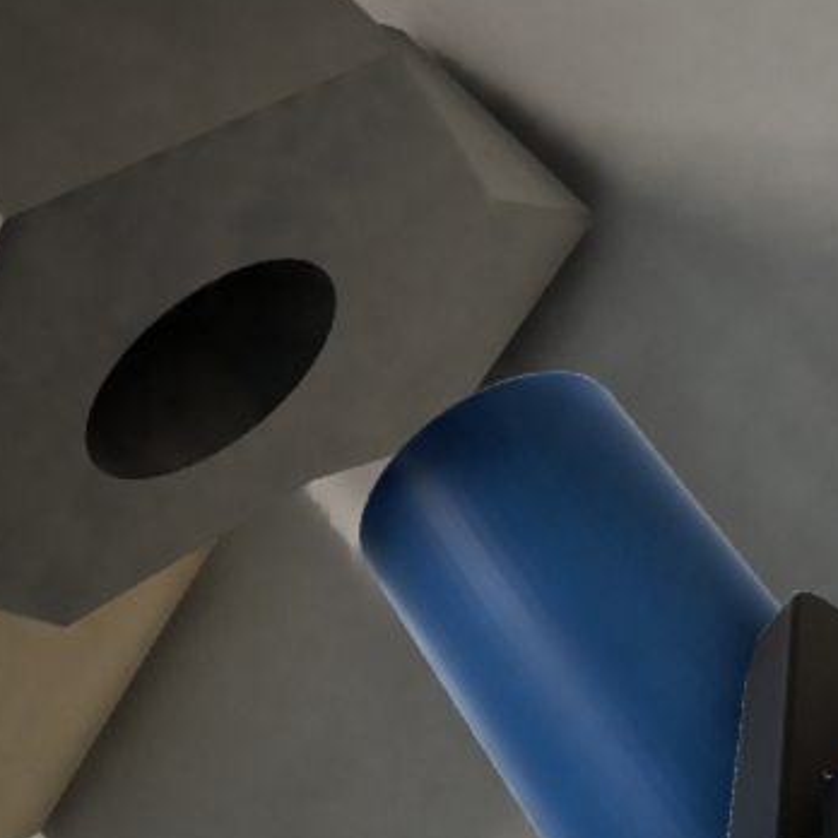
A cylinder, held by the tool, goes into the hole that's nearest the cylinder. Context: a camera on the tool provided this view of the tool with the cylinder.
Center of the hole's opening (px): (216, 372)
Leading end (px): (487, 476)
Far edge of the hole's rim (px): (265, 418)
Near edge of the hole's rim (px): (158, 318)
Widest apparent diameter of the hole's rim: 301 px
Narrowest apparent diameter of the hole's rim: 145 px
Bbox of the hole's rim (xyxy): [86, 258, 336, 479]
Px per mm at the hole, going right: 9.8
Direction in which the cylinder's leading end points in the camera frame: [-0.54, -0.69, 0.48]
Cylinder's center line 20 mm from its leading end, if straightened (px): (625, 622)
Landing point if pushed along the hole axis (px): (301, 278)
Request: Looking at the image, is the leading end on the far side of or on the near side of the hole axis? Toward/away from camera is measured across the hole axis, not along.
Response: Near side
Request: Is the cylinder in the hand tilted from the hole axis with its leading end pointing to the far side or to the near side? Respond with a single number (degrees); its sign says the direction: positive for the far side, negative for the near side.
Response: 12.3
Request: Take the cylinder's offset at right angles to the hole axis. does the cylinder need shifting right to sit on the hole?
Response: no
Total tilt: 14.1°
